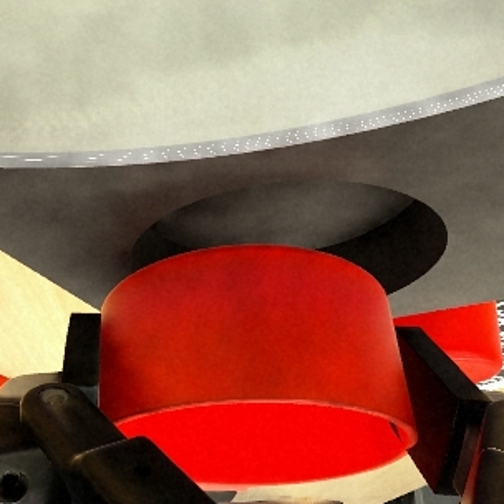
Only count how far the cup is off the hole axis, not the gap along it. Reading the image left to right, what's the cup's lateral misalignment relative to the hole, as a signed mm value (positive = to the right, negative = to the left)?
-11 mm

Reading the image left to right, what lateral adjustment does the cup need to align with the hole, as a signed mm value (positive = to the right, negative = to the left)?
+11 mm

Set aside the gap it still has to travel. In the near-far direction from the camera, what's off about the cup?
It's too far from the camera.

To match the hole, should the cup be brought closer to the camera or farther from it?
Closer

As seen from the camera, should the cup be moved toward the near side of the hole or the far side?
near

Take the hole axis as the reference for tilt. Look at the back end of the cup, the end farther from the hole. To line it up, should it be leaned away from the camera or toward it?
Away

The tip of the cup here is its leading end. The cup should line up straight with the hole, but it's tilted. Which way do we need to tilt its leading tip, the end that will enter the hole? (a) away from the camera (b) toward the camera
b

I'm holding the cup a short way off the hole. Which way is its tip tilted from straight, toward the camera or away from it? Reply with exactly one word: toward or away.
away
